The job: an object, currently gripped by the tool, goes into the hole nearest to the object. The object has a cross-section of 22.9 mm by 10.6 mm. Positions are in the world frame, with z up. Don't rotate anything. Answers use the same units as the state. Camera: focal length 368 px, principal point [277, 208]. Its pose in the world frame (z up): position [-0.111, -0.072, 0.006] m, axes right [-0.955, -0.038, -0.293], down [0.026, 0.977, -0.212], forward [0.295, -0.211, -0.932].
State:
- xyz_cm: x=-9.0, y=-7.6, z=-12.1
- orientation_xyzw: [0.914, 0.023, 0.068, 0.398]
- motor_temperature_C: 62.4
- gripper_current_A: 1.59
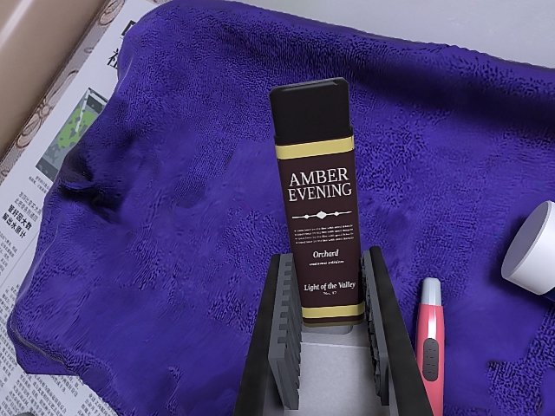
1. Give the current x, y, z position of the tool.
x=-9.0, y=-7.6, z=-12.1
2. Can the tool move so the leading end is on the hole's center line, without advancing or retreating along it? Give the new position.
x=-8.5, y=-7.5, z=-12.0
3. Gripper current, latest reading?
1.59 A
